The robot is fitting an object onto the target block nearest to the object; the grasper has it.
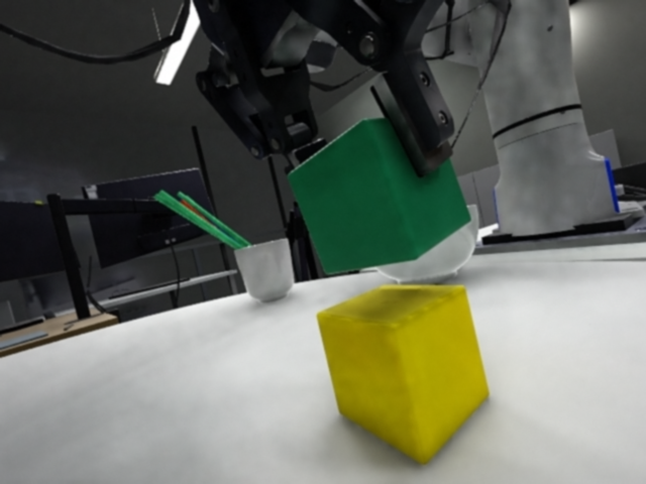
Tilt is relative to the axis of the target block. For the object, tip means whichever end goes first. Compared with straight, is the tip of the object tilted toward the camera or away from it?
The tip is tilted 4° away from the camera.
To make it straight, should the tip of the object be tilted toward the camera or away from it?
The tip should be tilted 4° toward the camera.
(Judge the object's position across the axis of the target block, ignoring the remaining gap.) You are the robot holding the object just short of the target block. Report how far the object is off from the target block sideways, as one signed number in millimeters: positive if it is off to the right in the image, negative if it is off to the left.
+9.5 mm
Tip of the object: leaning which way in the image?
Right
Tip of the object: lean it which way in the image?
Left
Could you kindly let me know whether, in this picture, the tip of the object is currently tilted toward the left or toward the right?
The tip is tilted toward the right.
